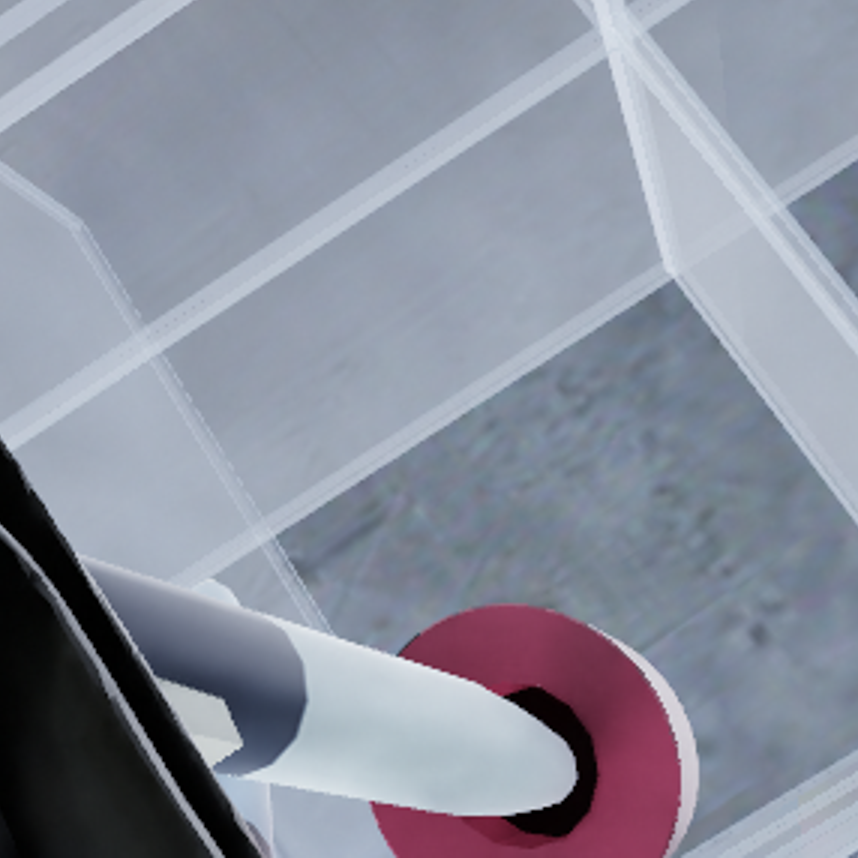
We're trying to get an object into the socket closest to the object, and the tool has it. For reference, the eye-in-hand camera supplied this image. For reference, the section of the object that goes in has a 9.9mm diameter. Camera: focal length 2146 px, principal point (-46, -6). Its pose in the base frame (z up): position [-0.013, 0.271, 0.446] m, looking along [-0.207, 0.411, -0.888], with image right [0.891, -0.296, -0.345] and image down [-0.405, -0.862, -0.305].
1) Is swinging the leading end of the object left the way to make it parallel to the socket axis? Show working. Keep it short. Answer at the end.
Leading end at (563, 773)
50 mm back along its center line: (361, 721)
If it were straight, that would be at (497, 785)
The difference has a component of 134.1 px left
At about 13.94 px/mm, that's 134.1 / 13.94 = 9.6 mm
Its tail end leans asin(9.6 / 50) = 11° that way, so its leading end points right
=> yes

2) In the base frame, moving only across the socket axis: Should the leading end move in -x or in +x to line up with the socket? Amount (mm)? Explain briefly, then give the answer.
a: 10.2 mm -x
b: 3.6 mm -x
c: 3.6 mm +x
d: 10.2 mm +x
Move right ≈ -4.1 mm, along [0.95, -0.32, 0.00]
Move down in the image ≈ -0.8 mm, along [-0.32, -0.95, 0.00]
x: -4.1 × 0.95 + -0.8 × -0.32 = -3.6 mm
=> b

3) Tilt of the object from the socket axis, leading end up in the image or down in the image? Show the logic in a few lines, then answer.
Leading end at (563, 773)
50 mm back along its center line: (361, 721)
If it were straight, that would be at (497, 785)
The difference has a component of 63.6 px up in the image
At about 14.67 px/mm, that's 63.6 / 14.67 = 4.3 mm
Its tail end leans asin(4.3 / 50) = 5° that way, so its leading end points down in the image
=> down

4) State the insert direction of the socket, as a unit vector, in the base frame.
[0.00, 0.00, -1.00]

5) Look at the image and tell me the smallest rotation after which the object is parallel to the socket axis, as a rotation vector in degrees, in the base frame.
[8, 9, 0]

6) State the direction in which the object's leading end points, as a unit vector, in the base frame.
[0.16, -0.14, -0.98]

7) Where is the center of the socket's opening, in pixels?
(516, 764)

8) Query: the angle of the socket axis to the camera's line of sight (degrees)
6 degrees

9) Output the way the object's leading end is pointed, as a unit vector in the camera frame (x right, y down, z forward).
[0.52, 0.36, 0.78]

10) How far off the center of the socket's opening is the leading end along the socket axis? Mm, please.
Unclear when looking along the axis: probably 0 to 8 mm. A side view would settle it.

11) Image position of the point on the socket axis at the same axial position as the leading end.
(516, 764)

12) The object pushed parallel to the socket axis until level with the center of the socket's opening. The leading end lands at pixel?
(563, 773)

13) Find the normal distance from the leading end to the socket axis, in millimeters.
4.2 mm
